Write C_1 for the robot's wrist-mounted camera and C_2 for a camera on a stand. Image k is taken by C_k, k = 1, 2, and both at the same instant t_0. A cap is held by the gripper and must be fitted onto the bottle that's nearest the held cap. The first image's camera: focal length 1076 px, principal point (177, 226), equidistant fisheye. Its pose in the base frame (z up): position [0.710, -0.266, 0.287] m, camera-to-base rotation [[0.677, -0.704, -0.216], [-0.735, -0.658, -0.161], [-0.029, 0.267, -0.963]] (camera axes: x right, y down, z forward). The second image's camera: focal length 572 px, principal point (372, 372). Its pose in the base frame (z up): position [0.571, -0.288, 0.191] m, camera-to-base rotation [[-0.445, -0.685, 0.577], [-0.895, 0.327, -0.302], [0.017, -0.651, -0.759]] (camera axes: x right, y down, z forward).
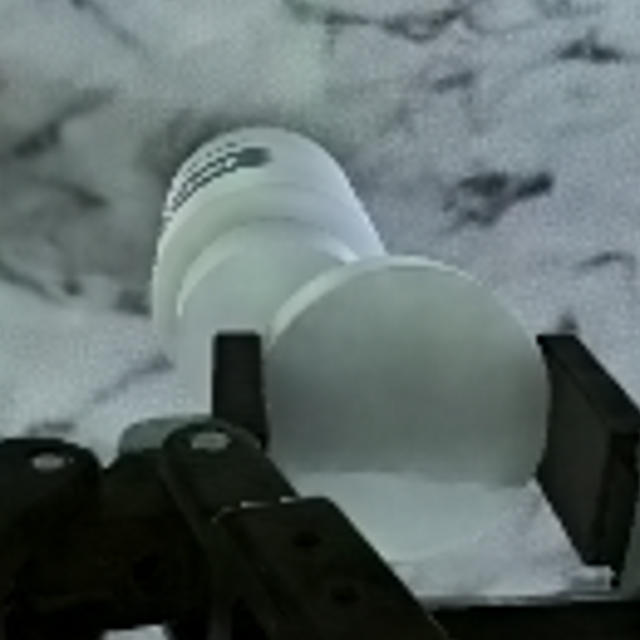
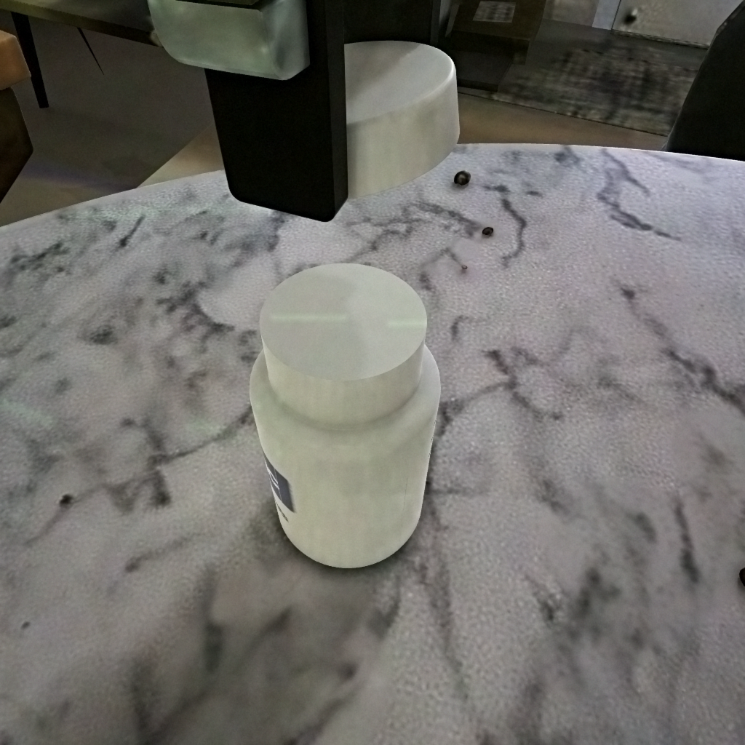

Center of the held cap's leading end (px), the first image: (390, 398)
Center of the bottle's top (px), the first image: (280, 344)
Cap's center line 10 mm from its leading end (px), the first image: (401, 414)
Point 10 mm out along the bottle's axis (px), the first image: (283, 364)
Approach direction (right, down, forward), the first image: [0.03, -0.27, 0.96]
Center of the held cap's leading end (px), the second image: (349, 146)
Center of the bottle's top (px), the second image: (344, 315)
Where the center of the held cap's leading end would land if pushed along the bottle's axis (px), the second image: (351, 272)
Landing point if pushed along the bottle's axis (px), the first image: (362, 323)
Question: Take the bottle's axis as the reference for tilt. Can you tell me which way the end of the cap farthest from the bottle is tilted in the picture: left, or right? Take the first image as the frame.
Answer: Right
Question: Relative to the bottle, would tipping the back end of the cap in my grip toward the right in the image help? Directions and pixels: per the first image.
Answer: No
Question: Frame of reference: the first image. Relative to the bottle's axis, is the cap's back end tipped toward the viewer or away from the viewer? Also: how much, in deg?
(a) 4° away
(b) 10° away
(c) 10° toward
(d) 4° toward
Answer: c
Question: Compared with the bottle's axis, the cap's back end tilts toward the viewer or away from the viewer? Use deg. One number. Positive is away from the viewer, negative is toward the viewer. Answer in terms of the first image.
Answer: -10
